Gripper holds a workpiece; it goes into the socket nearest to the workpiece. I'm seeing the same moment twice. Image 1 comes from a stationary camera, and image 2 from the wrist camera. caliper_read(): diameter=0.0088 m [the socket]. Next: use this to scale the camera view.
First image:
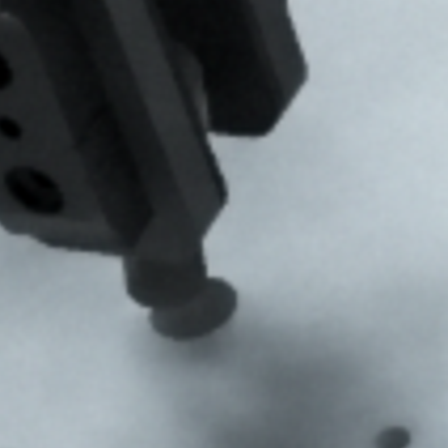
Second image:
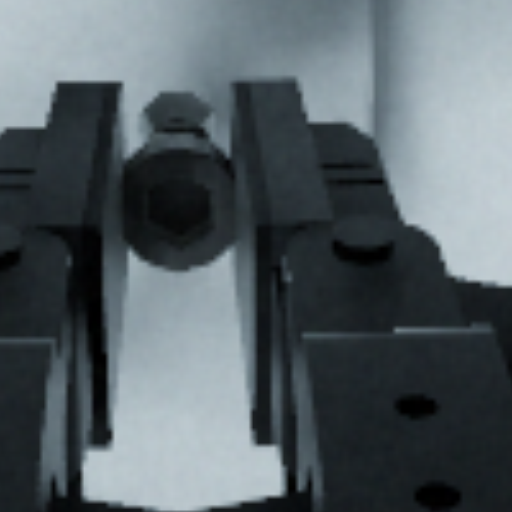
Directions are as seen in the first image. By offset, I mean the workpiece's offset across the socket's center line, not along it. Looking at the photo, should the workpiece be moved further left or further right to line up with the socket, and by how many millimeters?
Further right, 1.6 mm

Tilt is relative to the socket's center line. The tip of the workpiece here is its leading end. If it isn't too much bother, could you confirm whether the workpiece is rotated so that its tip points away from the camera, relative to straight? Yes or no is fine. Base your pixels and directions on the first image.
Yes

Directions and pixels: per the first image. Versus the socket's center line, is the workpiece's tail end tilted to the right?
Yes

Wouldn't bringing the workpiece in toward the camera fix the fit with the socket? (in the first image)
Yes

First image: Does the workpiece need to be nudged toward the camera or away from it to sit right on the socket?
Toward it
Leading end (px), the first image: [166, 282]
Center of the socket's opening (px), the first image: [193, 307]
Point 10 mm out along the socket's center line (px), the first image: [167, 233]
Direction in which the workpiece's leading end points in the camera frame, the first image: [0.07, 0.66, 0.75]
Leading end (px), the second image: [179, 152]
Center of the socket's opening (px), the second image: [176, 127]
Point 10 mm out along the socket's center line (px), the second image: [176, 158]
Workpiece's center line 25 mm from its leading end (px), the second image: [178, 203]
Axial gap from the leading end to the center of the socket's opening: 3.3 mm
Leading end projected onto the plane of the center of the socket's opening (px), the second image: [179, 142]
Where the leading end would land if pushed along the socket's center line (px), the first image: [175, 306]

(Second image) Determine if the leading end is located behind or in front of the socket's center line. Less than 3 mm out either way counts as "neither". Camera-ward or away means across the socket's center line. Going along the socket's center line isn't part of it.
neither

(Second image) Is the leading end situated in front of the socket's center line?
No
